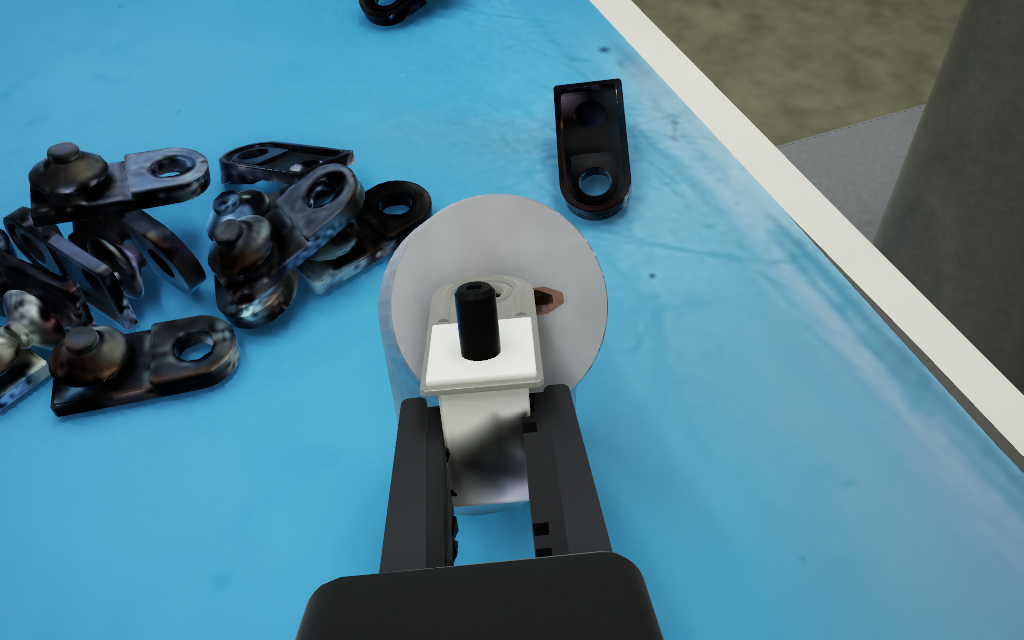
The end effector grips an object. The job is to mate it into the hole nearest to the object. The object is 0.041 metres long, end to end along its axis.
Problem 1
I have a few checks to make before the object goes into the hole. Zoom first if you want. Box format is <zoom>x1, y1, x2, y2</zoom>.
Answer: <zoom>270, 120, 640, 490</zoom>
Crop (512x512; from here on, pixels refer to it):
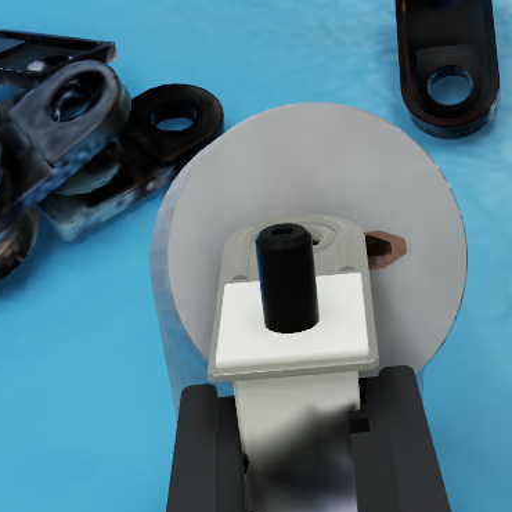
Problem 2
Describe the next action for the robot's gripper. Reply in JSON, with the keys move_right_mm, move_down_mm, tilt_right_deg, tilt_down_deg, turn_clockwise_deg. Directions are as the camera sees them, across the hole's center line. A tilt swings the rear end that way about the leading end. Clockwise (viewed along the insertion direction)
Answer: {"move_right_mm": 3.6, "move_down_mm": 4.9, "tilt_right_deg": 11, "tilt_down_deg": -25, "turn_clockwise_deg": 0}
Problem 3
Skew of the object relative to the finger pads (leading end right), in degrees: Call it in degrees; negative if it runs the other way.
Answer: 1
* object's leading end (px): x=294, y=218
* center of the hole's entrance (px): x=321, y=257
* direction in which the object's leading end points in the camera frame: [-0.02, -0.41, 0.91]
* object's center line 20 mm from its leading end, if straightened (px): x=333, y=207
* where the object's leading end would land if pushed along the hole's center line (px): x=293, y=218
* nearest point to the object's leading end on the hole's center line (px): x=322, y=257
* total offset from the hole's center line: 6.1 mm
